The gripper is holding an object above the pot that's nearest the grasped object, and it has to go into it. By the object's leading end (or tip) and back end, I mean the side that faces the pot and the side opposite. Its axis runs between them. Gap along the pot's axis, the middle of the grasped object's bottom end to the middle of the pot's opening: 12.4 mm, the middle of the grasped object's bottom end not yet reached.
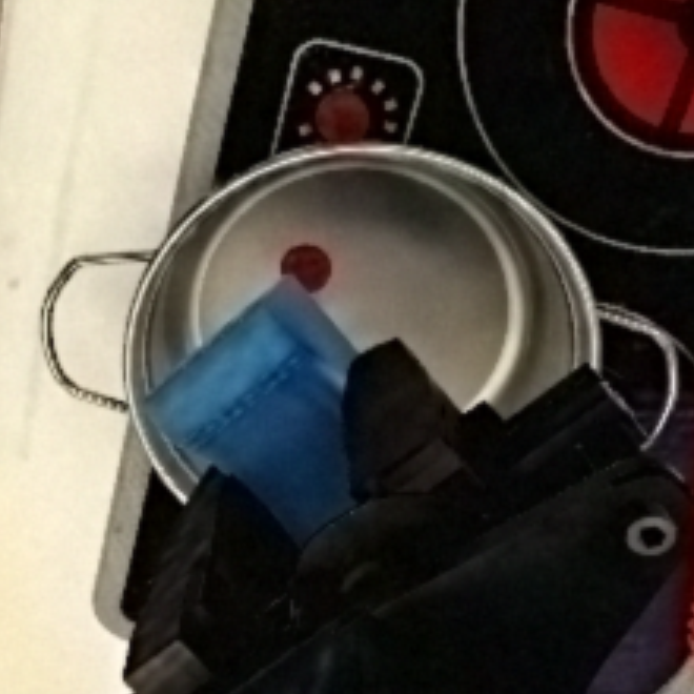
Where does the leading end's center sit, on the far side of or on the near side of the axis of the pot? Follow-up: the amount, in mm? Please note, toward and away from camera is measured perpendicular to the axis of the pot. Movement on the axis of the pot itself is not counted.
far side, 5.9 mm
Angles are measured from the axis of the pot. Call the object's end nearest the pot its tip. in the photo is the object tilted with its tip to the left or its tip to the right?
right
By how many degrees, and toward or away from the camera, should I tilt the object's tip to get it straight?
11 degrees, toward the camera.
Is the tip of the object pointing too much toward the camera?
No
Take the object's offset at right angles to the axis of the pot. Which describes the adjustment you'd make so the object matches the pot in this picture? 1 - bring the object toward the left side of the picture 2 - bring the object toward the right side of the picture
2
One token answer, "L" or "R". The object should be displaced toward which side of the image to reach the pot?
R
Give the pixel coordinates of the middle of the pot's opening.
(361, 376)
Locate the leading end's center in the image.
(336, 434)
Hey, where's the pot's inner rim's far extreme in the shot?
(379, 566)
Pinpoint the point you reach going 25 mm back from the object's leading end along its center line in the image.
(319, 486)
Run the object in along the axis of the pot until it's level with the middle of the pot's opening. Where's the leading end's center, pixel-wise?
(334, 404)
